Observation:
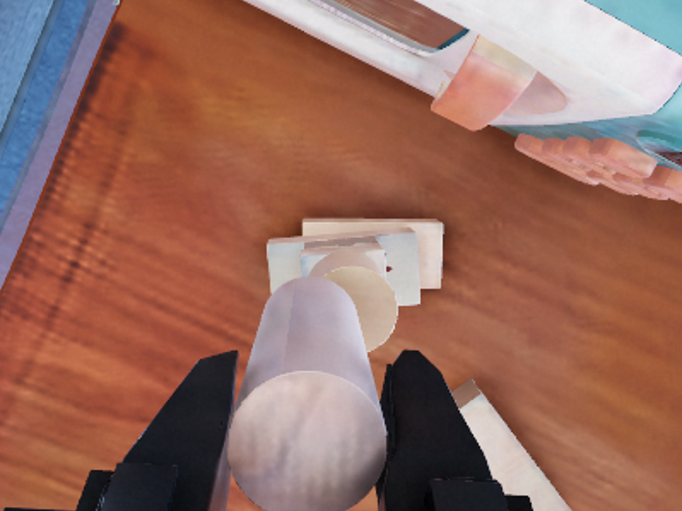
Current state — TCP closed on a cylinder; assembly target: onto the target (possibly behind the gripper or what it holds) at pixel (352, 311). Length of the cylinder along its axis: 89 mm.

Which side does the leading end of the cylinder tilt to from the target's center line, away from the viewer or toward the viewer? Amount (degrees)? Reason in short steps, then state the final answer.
If it were straight, the cylinder would be seen about 16° from end-on
It's seen about 15° from end-on
Its back end leans 16 - 15 = 1° toward the viewer, so its leading end points away from the viewer
Answer: 1 degree away

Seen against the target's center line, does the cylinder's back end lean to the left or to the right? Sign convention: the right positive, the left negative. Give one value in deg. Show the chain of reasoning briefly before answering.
Leading end at (310, 322)
50 mm back along its center line: (308, 377)
If it were straight, that would be at (312, 379)
The difference has a component of 3.1 px to the left
At about 4.18 px/mm, that's 3.1 / 4.18 = 0.7 mm
Its back end leans asin(0.7 / 50) = 1° that way, so its leading end points to the right
Answer: -1

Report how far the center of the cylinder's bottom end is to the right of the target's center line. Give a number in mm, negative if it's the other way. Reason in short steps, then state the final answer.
Leading end at (310, 322), target at (352, 311)
Gap along the axis ≈ 3.5 mm
Pushed straight on, it lands at (309, 319)
Its miss has a component of 42.8 px to the left
Scale that way ≈ 3.14 px/mm
Offset = 42.8 / 3.14 = 13.6 mm
Answer: -13.6

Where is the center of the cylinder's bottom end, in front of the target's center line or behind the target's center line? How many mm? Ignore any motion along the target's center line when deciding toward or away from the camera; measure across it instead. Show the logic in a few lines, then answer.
Leading end at (310, 322), target at (352, 311)
Gap along the axis ≈ 3.5 mm
Pushed straight on, it lands at (309, 319)
Its miss has a component of 1.1 px away from the viewer
Scale that way ≈ 3.03 px/mm
Offset = 1.1 / 3.03 = 0.4 mm
Answer: 0.4 mm behind
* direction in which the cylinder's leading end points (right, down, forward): [-0.06, -0.19, 0.98]
